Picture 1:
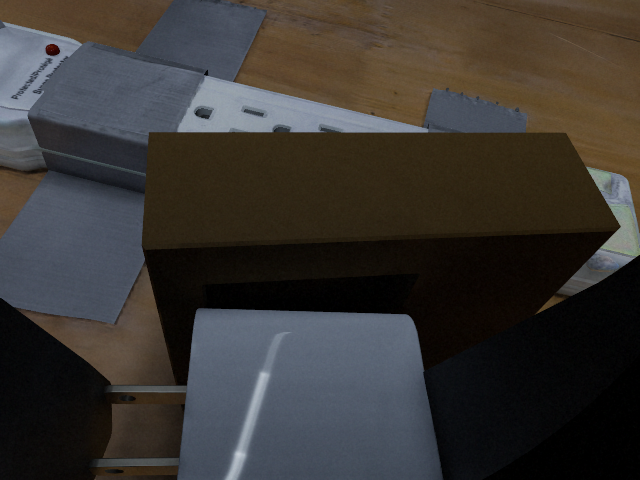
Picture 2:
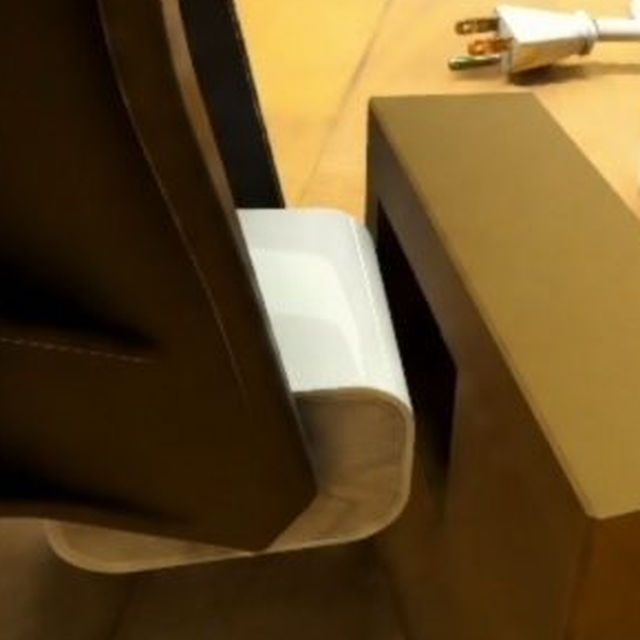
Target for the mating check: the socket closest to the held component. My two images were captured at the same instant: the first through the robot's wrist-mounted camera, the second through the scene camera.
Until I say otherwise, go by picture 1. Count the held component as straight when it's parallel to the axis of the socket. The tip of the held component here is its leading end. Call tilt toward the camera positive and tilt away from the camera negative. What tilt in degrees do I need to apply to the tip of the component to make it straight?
+2°

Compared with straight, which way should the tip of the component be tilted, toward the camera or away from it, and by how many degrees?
Toward the camera, 2°

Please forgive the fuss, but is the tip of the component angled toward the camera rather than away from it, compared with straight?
No

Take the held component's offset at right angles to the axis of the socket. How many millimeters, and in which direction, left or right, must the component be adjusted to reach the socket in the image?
2.0 mm, right

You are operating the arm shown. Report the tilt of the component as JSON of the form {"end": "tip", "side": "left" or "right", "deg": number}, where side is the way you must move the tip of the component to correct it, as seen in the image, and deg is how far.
{"end": "tip", "side": "left", "deg": 5}

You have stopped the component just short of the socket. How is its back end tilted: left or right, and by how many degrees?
Left, 5°

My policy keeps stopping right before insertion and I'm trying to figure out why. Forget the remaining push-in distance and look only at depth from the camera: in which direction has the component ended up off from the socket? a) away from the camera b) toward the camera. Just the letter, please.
a

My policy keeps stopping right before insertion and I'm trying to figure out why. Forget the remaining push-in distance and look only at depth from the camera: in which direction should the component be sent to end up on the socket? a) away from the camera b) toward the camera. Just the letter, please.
b

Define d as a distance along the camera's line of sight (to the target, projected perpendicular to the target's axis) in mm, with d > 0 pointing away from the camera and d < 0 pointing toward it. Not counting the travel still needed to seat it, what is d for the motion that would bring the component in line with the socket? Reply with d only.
-2.1
